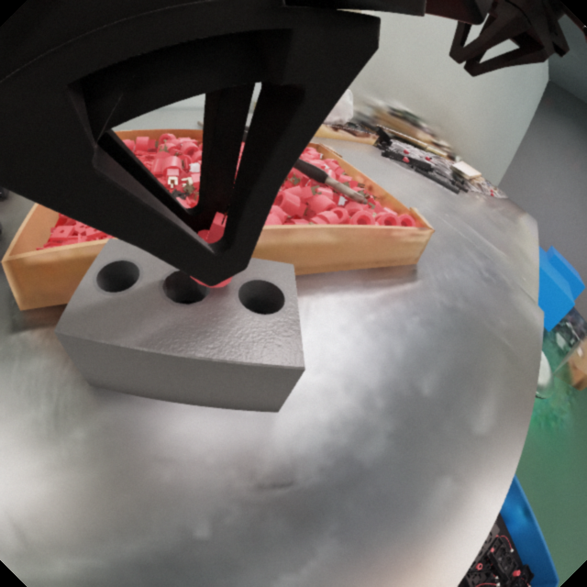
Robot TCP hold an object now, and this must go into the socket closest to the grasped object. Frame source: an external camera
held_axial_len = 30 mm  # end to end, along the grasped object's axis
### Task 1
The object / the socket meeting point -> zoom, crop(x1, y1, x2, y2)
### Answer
crop(120, 200, 290, 370)
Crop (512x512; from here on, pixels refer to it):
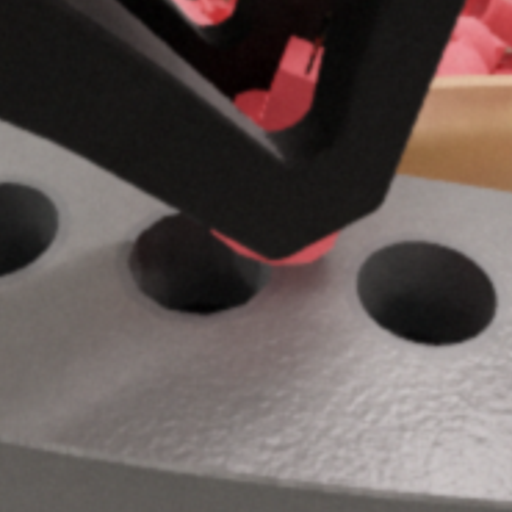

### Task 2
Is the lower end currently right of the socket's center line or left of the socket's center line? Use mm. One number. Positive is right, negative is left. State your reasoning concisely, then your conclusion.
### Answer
Lower end at (265, 221), socket at (201, 258)
Gap along the axis ≈ 4.1 mm
Pushed straight in, it lands at (263, 245)
Its miss has a component of 61.7 px right
Scale that way ≈ 8.04 px/mm
Offset = 61.7 / 8.04 = 7.7 mm
So: 7.7

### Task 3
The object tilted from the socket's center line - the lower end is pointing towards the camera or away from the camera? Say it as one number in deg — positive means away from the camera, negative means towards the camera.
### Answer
-6

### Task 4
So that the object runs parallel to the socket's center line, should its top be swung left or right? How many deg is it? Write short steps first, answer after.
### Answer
Lower end at (265, 221)
10 mm back along its center line: (291, 153)
If it were straight, that would be at (270, 155)
The difference has a component of 21.5 px right
At about 8.7 px/mm, that's 21.5 / 8.7 = 2.5 mm
Its top leans asin(2.5 / 10) = 14° that way, so its lower end points left
So: left, 14°

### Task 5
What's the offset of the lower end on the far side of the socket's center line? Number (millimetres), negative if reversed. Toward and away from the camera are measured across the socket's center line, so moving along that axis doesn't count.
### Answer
2.5
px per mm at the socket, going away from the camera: 5.8
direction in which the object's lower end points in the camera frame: [-0.46, 0.74, 0.49]
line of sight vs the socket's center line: 46°
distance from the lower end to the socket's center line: 8.1 mm
